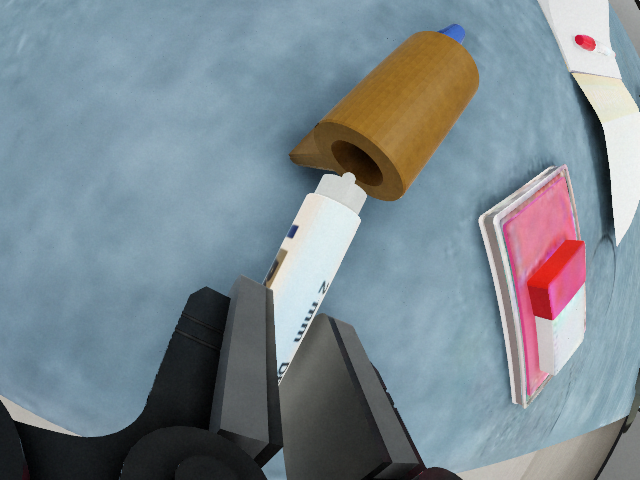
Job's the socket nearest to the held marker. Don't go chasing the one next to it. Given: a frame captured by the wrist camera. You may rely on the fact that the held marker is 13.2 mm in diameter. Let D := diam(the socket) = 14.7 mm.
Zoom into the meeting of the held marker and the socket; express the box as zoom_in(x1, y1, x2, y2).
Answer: zoom_in(220, 70, 480, 330)
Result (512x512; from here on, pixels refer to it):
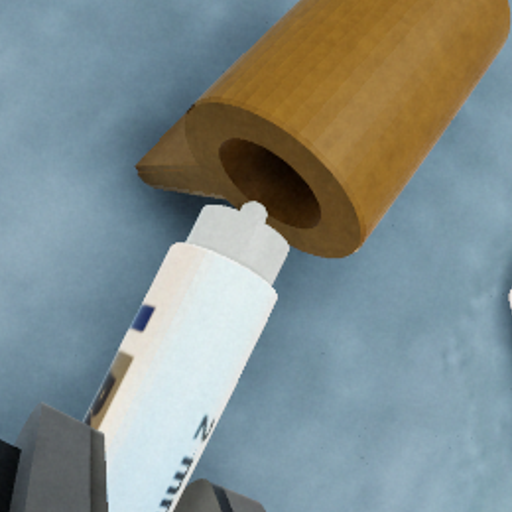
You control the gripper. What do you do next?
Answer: Tilt the held marker's tail end 13° to the left and 3° toward the viewer, pivoting on its leading end. Then push it straight in.
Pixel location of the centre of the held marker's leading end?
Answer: [258, 203]
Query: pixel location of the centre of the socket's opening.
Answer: [268, 185]
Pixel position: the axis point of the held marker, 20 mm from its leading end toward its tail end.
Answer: [181, 359]
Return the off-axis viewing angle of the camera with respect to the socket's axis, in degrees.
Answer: 65
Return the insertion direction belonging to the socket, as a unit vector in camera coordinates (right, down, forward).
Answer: [0.62, -0.77, 0.17]
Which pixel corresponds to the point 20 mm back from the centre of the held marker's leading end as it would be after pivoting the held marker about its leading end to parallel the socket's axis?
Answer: [147, 336]
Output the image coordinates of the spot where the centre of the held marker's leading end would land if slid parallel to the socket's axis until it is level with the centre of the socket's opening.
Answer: [272, 188]
